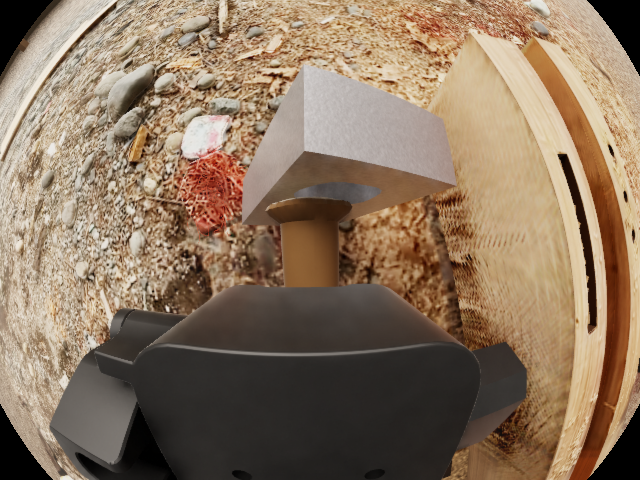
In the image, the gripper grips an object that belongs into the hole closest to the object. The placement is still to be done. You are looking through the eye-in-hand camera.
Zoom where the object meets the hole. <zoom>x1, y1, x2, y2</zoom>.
<zoom>150, 110, 390, 350</zoom>
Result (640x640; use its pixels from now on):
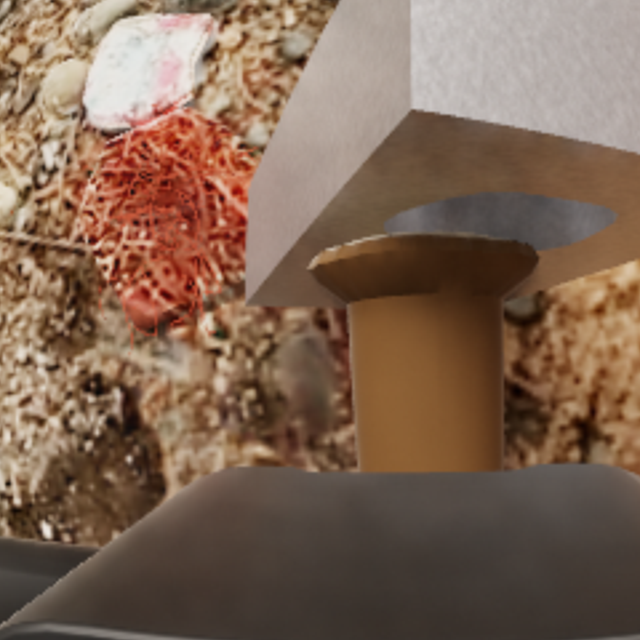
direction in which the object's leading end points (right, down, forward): [-0.04, -1.00, 0.04]
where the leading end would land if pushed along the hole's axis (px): (422, 230)

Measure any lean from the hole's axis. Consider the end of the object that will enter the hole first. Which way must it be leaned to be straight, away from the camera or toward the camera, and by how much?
Away from the camera, 3°

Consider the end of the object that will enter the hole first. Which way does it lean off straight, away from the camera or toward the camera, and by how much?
Toward the camera, 3°
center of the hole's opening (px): (500, 228)
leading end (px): (423, 241)
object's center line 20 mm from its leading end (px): (426, 326)

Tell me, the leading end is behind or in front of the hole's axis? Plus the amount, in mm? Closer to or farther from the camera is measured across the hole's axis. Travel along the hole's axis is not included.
Hard to tell from this view: somewhere between 8.0 mm in front and 3.0 mm behind. A closer look or another angle would help.
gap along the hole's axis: 2.7 mm
